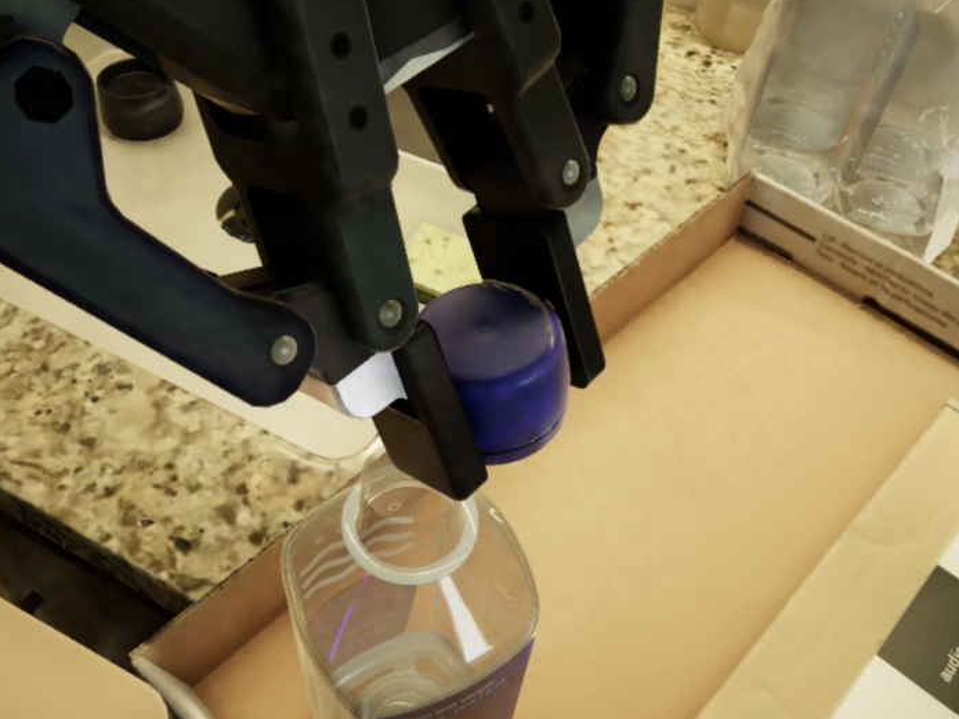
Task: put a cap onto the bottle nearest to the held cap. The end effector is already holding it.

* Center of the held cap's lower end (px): [492, 407]
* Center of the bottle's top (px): [411, 478]
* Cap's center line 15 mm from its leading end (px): [486, 355]
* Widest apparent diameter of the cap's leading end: 150 px
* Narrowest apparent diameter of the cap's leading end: 114 px
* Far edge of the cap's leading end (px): [494, 353]
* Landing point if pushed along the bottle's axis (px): [481, 493]
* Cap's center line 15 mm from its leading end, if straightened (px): [498, 358]
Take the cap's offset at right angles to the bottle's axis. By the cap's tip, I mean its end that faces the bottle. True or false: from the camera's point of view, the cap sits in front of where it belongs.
True
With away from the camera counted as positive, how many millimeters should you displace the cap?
2.7 mm
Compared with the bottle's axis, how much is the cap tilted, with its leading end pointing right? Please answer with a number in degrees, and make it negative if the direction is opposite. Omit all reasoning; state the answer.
8.6
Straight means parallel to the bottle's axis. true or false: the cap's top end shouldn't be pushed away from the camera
true
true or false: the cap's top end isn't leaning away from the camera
false
